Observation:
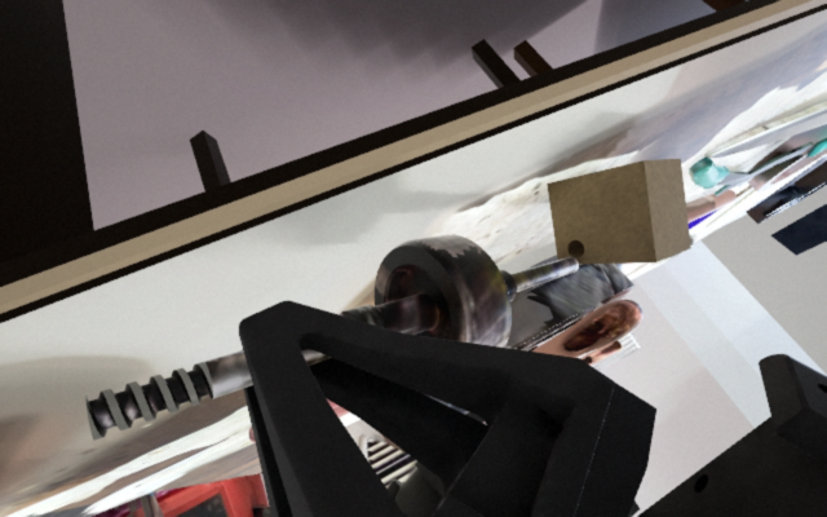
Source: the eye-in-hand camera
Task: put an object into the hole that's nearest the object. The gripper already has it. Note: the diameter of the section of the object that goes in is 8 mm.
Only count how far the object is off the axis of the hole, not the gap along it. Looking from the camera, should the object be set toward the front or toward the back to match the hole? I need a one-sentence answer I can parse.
It should be set toward the front.
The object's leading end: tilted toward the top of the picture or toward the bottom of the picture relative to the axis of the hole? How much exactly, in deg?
0 degrees
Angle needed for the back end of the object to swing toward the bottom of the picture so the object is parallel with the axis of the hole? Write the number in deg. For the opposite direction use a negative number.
0
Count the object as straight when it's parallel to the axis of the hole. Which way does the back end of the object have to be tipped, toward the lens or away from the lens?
Away from the lens
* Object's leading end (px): (572, 264)
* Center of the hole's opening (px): (575, 249)
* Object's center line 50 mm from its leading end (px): (512, 283)
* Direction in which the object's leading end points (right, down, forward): [0.76, -0.15, 0.63]
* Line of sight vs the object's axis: 29 degrees
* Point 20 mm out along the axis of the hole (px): (551, 255)
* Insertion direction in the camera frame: [0.81, -0.17, 0.56]
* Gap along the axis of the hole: 1 mm
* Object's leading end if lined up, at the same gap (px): (575, 249)
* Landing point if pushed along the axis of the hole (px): (572, 264)
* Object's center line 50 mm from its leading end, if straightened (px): (504, 285)
